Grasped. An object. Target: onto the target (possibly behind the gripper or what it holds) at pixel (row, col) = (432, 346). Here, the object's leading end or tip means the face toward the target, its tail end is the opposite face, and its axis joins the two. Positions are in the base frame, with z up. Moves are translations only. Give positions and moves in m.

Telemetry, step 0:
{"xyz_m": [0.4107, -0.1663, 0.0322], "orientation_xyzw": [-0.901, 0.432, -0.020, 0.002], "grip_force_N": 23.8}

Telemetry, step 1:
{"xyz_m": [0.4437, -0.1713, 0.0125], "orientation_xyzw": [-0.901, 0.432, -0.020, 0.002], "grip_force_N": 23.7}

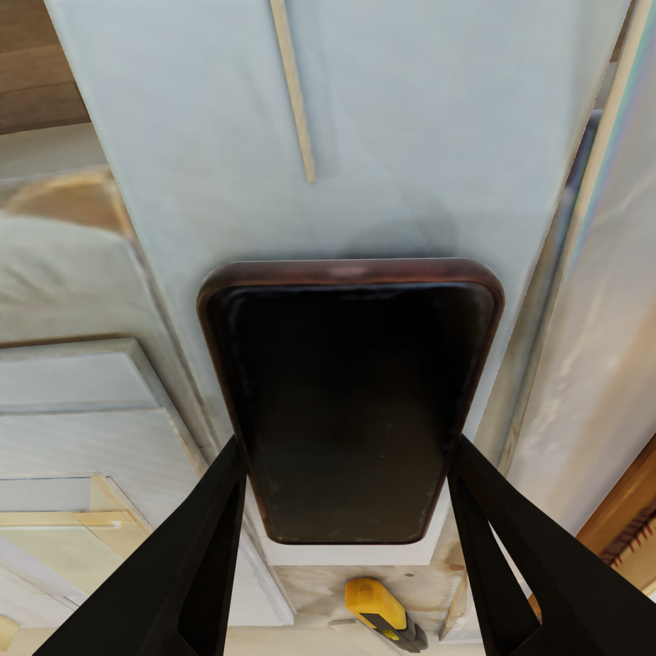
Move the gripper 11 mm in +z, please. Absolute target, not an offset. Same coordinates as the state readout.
[0.4437, -0.1713, 0.0235]
